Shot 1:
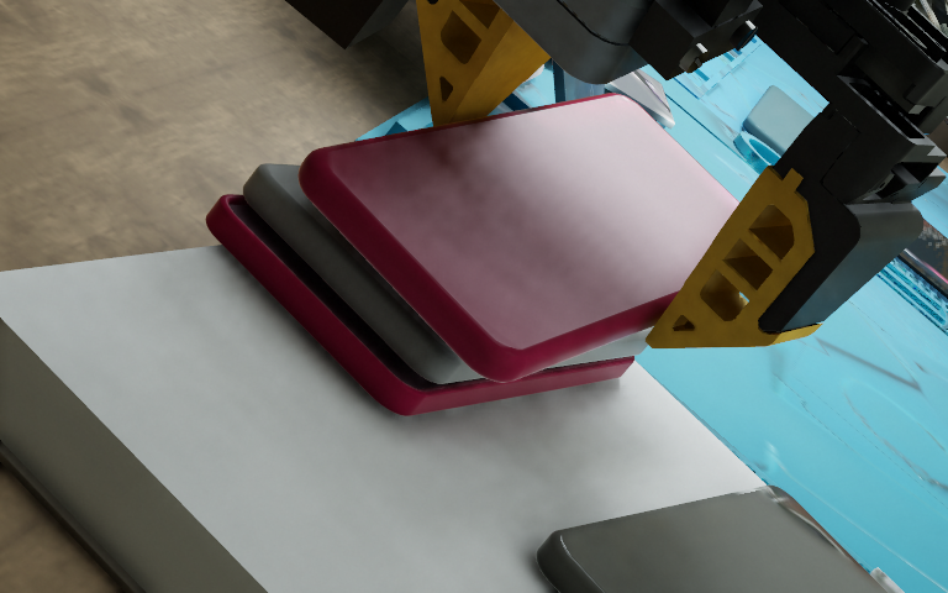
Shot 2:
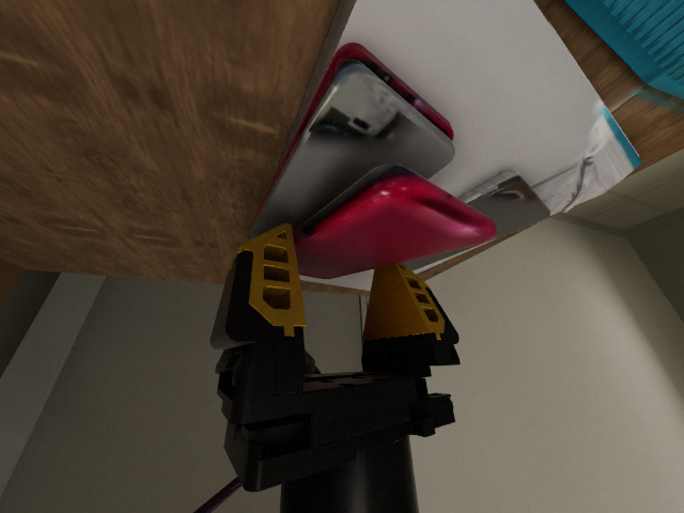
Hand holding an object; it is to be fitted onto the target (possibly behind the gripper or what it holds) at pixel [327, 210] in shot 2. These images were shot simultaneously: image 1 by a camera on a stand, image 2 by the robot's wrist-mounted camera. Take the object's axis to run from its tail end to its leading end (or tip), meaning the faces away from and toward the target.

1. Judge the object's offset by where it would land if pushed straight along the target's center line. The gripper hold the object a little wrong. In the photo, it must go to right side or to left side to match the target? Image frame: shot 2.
Left side
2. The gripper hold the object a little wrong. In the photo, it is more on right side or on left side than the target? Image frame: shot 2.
Right side
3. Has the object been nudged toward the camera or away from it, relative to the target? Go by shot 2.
Away from it
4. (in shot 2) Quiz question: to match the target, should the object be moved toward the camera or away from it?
Toward it
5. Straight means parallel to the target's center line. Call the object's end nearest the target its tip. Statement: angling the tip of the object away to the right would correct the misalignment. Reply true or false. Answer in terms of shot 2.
false
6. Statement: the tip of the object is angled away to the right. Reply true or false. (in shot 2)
true
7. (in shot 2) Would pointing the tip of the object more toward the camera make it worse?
Yes
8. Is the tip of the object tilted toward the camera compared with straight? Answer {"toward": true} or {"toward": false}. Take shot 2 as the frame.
{"toward": true}
